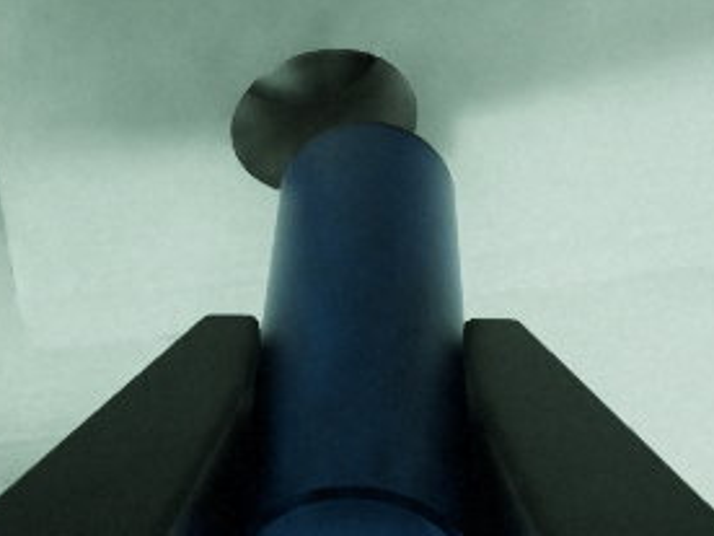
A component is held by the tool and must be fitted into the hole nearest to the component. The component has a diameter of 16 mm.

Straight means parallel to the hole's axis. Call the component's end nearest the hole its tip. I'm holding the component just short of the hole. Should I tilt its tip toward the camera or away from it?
Toward the camera.

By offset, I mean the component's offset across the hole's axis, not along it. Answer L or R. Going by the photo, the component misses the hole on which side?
R

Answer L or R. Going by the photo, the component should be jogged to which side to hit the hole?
L

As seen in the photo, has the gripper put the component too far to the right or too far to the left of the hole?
It has put it too far to the right.

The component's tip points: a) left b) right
b

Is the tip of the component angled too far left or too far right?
Too far right

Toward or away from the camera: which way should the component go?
Toward the camera

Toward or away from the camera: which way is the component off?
Away from the camera
